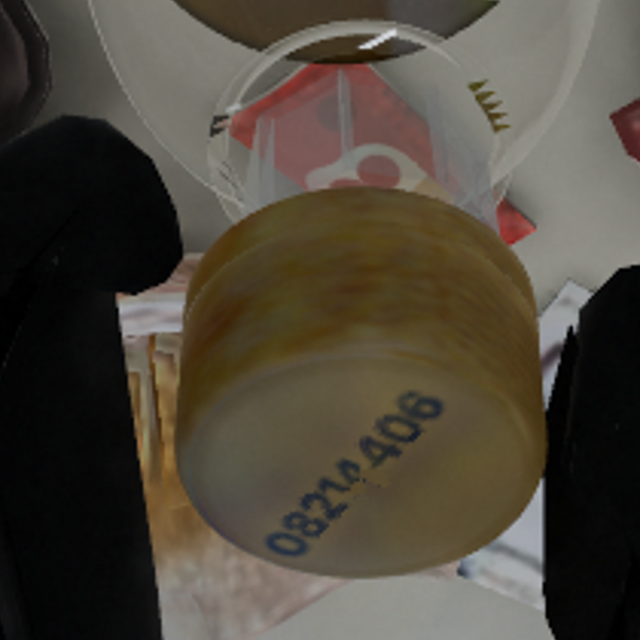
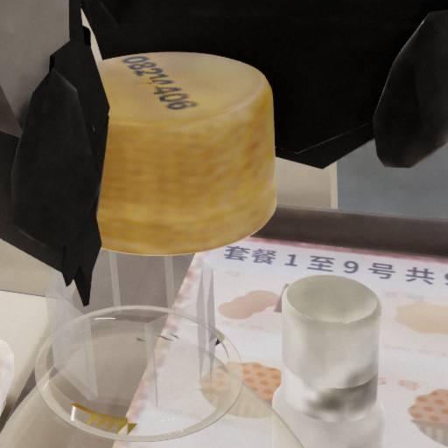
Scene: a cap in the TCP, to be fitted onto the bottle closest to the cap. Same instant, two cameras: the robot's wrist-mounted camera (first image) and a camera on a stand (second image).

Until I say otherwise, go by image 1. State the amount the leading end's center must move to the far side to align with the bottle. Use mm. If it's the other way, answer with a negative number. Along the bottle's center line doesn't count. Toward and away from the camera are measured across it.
5.2

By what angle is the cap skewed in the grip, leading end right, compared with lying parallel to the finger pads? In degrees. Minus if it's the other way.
-1

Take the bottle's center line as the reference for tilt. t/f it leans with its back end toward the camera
false

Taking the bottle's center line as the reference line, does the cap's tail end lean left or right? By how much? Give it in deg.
left, 2 degrees

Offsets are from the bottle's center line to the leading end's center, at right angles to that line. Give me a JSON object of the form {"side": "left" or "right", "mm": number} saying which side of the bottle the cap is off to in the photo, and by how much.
{"side": "left", "mm": 1.2}
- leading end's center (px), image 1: [361, 319]
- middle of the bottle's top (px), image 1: [372, 260]
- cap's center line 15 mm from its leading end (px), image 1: [362, 455]
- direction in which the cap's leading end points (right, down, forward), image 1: [-0.04, -0.74, 0.67]
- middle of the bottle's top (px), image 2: [129, 279]
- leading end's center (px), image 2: [159, 203]
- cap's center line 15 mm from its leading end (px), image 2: [153, 99]
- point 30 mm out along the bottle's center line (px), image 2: [115, 87]
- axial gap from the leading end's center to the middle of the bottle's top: 13.6 mm
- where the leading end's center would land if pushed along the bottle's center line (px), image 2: [164, 288]
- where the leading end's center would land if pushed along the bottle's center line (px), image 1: [355, 216]

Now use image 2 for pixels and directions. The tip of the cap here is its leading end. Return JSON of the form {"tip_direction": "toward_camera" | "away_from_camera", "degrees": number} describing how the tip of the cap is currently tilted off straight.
{"tip_direction": "toward_camera", "degrees": 3}

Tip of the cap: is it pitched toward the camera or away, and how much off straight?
Toward, 3°
